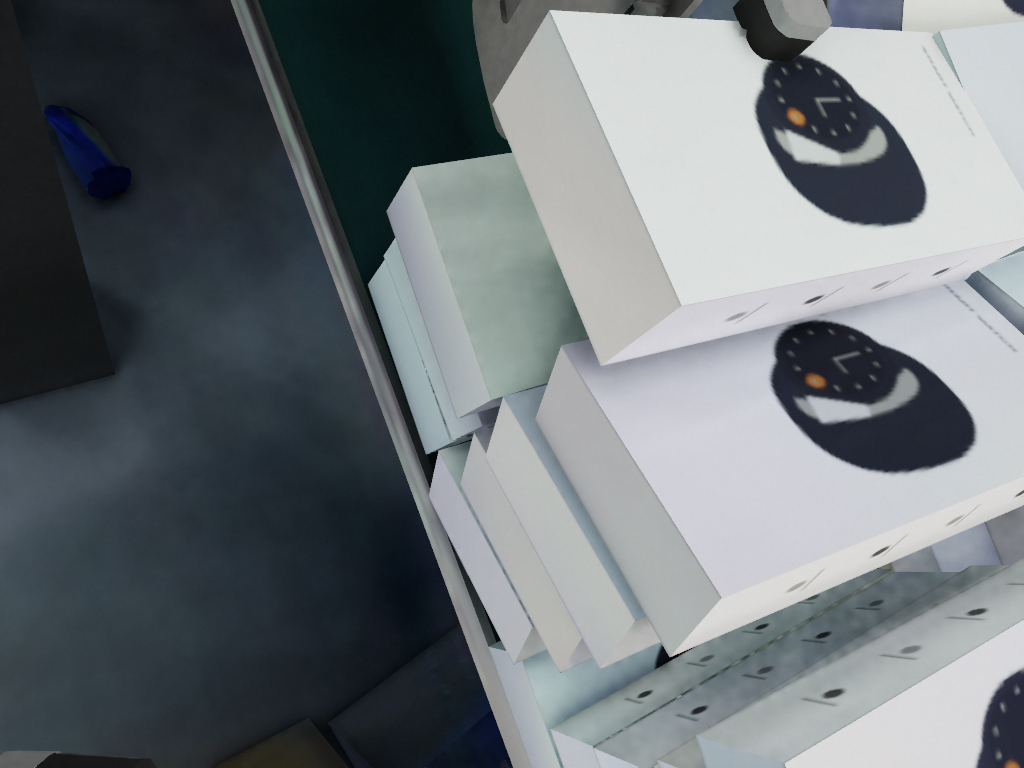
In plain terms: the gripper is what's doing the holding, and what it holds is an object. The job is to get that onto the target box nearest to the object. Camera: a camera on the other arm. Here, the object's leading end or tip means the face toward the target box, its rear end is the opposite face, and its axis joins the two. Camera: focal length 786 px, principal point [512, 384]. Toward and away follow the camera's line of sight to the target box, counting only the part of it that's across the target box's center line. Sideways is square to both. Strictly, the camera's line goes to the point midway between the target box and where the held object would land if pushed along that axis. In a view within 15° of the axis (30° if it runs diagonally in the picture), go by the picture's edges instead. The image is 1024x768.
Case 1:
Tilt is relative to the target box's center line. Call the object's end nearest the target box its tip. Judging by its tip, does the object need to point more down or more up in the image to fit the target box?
up
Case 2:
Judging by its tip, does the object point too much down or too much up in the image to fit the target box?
down
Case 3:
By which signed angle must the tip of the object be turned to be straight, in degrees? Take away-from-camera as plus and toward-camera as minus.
+8°
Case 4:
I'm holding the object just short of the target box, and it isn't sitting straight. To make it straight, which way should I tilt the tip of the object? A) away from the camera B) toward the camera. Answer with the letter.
A
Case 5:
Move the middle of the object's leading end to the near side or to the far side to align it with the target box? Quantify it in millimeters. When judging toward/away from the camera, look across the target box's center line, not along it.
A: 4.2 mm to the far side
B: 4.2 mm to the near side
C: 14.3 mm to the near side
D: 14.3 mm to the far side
B
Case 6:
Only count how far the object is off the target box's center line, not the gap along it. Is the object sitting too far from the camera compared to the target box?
Yes
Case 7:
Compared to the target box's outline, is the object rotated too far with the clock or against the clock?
with
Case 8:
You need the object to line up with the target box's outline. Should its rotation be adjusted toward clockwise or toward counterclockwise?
It should be adjusted toward counterclockwise.
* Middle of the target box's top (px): [651, 237]
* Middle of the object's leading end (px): [753, 205]
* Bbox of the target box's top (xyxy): [411, 112, 842, 401]
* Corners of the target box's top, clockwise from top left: [411, 165], [772, 112], [842, 293], [490, 401]
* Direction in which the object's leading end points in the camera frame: [-0.42, 0.37, 0.83]
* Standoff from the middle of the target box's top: 43.5 mm
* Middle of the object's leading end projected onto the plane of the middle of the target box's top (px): [673, 255]
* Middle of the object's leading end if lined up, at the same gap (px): [728, 184]
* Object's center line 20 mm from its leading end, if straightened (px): [799, 176]
